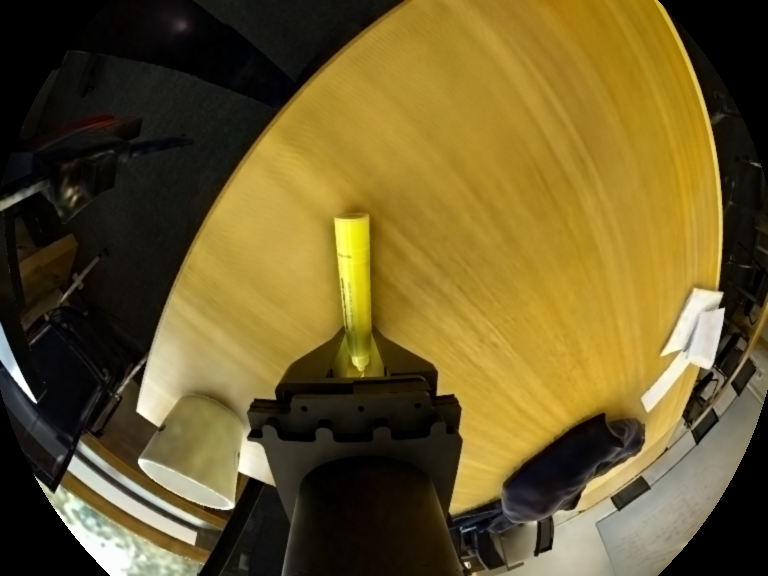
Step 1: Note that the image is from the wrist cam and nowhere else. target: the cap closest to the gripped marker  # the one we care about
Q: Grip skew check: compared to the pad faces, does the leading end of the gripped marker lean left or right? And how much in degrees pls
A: Right, 2°
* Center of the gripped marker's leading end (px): [361, 370]
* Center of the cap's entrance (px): [352, 372]
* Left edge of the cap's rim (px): [343, 372]
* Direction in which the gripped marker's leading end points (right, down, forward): [0.01, 0.89, 0.45]
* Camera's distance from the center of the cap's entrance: 19.9 cm
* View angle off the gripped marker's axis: 46°
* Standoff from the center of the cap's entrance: 0.7 mm
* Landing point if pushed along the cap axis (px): [361, 371]
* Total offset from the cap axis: 6.4 mm
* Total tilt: 1°
